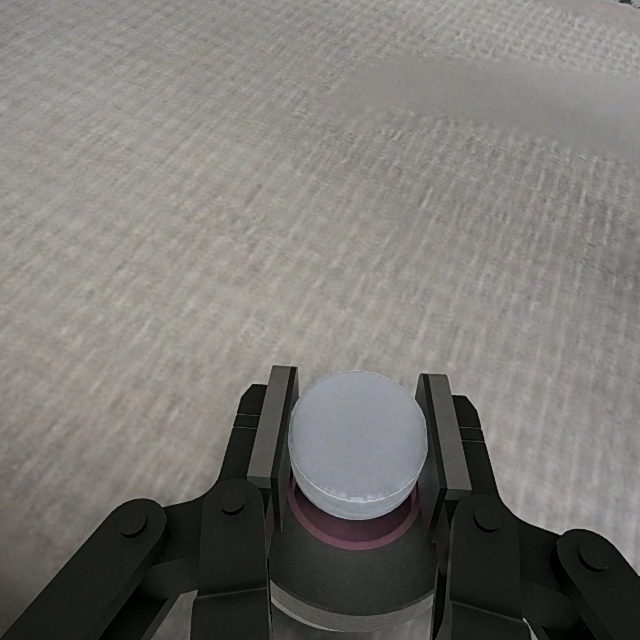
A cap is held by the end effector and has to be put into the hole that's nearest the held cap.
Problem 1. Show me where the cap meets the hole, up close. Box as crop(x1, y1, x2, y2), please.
crop(200, 350, 440, 590)
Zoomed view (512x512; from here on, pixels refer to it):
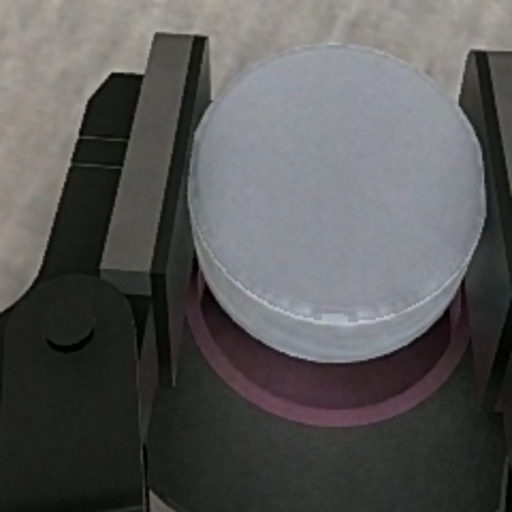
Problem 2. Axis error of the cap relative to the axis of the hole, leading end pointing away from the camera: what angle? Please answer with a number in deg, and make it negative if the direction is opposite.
10
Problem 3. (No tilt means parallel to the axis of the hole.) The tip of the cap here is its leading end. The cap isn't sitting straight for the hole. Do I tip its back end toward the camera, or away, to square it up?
Away
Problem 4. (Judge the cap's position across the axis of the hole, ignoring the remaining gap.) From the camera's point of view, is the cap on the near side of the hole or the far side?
The near side.
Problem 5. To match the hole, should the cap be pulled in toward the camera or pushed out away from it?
Pushed out
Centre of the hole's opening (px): [328, 277]
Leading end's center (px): [330, 223]
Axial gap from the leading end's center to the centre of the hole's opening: 14 mm
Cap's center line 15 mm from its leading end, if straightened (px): [337, 153]
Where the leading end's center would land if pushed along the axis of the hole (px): [324, 280]
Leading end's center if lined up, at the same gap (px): [334, 220]
